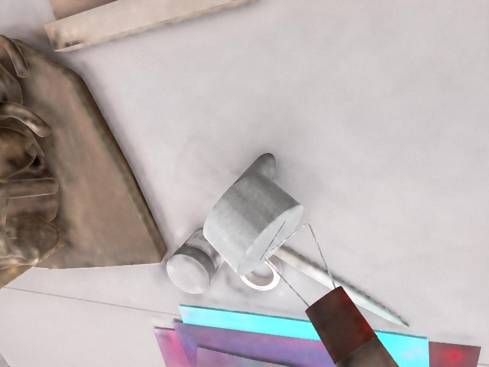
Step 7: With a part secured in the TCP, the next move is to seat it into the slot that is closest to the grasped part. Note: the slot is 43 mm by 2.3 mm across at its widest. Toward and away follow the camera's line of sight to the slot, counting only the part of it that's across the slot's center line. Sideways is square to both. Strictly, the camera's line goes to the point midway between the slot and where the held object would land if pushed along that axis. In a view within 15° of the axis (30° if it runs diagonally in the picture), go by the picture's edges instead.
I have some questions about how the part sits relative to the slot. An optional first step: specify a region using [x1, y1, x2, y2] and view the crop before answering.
[220, 127, 460, 367]
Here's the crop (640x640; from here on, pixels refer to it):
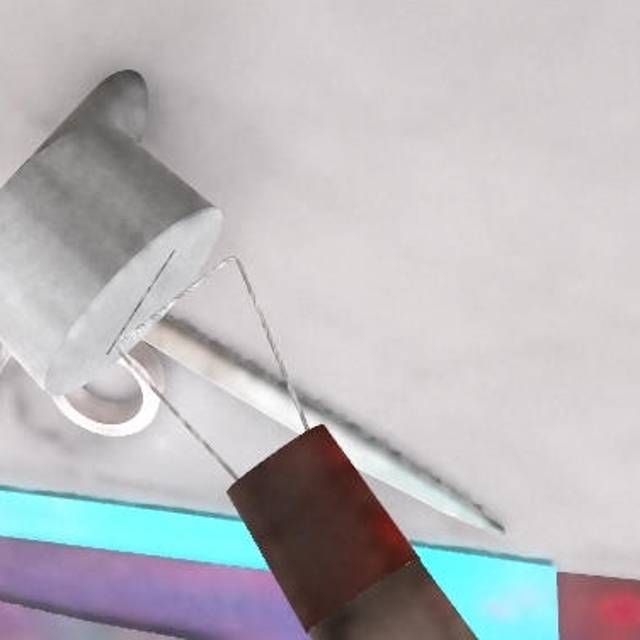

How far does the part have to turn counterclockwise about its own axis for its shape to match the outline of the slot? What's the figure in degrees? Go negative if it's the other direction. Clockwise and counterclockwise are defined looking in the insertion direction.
30

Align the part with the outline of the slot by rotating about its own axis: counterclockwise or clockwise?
Counterclockwise

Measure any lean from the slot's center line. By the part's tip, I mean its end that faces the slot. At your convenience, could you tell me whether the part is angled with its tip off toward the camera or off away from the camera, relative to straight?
Away

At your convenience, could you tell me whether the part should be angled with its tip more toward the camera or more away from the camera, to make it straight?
Toward

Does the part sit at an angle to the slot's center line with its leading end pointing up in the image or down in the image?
Up

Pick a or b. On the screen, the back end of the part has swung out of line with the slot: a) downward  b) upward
a

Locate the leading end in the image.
(172, 299)

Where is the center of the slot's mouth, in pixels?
(138, 305)

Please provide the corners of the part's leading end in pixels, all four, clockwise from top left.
(114, 343), (231, 252), (233, 254), (115, 344)

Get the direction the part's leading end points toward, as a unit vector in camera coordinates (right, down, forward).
[-0.38, -0.61, 0.70]

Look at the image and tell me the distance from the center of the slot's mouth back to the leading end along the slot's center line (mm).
6.1 mm

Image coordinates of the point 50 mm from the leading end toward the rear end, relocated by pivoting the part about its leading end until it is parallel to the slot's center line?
(324, 440)

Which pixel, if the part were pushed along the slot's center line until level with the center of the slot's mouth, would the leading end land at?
(156, 283)

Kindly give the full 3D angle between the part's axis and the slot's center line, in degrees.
23°
